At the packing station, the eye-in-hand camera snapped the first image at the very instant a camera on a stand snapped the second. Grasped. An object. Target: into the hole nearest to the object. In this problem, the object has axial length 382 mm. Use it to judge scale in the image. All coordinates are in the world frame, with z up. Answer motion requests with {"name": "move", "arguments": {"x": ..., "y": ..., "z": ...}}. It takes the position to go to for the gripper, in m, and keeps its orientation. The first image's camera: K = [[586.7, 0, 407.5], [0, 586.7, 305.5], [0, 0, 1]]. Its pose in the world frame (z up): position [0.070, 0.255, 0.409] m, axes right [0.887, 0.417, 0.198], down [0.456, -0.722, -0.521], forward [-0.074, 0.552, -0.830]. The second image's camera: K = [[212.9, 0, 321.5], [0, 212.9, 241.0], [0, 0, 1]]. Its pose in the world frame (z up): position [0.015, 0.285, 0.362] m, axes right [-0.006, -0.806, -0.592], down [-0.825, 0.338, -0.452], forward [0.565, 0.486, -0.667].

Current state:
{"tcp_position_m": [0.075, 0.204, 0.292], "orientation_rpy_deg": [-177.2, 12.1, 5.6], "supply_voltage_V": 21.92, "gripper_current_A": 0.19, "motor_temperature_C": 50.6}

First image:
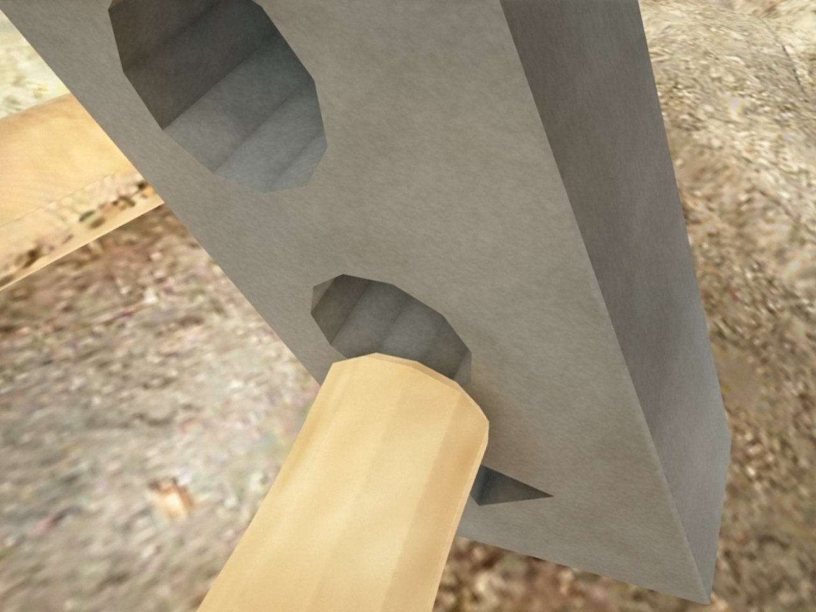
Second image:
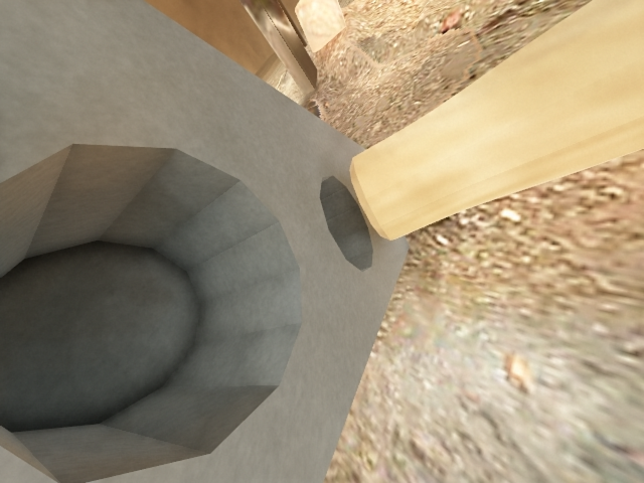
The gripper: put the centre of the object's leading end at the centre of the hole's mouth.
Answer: {"name": "move", "arguments": {"x": 0.066, "y": 0.210, "z": 0.296}}
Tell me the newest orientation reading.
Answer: [-177.2, 12.1, 5.6]
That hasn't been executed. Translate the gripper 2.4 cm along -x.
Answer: {"name": "move", "arguments": {"x": 0.051, "y": 0.204, "z": 0.292}}
